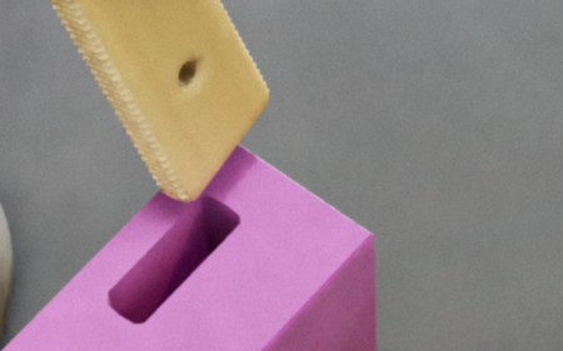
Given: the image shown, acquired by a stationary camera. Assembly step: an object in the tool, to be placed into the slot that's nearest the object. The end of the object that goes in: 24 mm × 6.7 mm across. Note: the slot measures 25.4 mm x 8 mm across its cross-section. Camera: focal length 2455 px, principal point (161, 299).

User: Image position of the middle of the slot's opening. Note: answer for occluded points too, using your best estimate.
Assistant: (173, 259)
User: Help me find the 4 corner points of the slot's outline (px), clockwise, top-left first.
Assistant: (206, 191), (245, 218), (138, 328), (99, 300)
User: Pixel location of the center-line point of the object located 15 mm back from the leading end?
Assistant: (188, 91)
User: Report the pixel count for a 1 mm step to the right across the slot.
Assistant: 6.4
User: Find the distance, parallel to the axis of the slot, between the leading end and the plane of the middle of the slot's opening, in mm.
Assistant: 6 mm
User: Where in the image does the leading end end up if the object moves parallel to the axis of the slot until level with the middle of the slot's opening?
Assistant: (223, 168)
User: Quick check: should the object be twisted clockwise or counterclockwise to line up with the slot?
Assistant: clockwise
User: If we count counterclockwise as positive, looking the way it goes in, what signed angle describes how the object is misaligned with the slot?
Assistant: 5.3°
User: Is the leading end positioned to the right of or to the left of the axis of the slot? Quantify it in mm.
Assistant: 10 mm right
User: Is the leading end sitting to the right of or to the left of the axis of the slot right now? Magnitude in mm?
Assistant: 10 mm right
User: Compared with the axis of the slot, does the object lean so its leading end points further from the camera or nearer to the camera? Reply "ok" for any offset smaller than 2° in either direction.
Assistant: nearer
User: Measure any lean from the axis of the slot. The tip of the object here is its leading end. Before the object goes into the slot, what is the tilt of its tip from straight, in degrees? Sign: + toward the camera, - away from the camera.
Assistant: +6.3°
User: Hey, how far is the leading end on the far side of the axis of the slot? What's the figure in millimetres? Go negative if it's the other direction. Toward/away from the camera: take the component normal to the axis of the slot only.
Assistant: 15
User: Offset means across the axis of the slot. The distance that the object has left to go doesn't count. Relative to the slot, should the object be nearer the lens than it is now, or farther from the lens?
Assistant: Nearer
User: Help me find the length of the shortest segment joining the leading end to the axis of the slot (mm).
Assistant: 18
